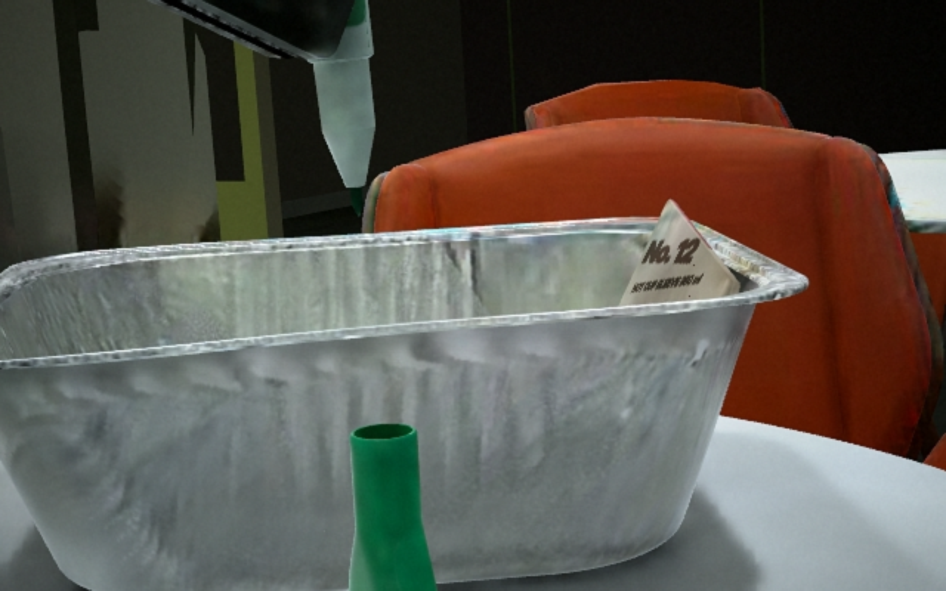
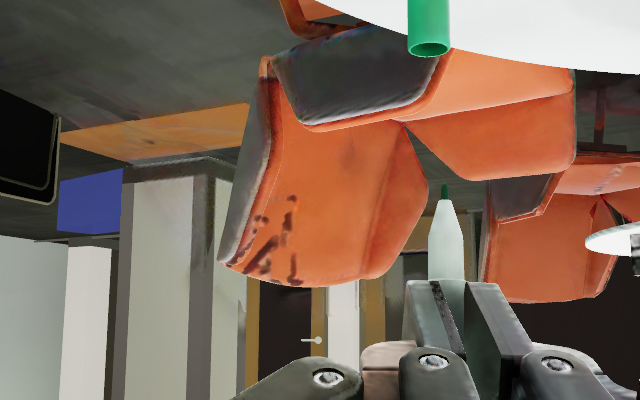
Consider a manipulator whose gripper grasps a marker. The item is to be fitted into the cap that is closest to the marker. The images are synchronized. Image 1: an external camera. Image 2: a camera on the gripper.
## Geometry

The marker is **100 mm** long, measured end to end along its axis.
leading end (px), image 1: (359,217)
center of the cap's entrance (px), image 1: (383,431)
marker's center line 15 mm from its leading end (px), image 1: (348,122)
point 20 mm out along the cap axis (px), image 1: (375,307)
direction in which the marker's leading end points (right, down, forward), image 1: [0.10, 0.97, 0.21]
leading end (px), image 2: (444,180)
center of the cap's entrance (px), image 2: (429,49)
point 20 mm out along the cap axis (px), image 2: (430,126)
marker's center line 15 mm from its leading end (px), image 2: (445,241)
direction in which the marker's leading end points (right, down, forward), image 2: [0.02, -0.97, 0.24]
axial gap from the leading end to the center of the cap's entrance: 33.9 mm
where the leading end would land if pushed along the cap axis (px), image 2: (442,49)
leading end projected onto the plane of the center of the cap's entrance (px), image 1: (372,427)
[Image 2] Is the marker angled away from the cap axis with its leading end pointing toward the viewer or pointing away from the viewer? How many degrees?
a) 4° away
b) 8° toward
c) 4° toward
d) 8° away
a
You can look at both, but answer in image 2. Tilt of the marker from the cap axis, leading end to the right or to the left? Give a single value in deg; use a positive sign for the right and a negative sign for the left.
0
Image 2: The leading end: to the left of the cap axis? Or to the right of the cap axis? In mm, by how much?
3.3 mm right
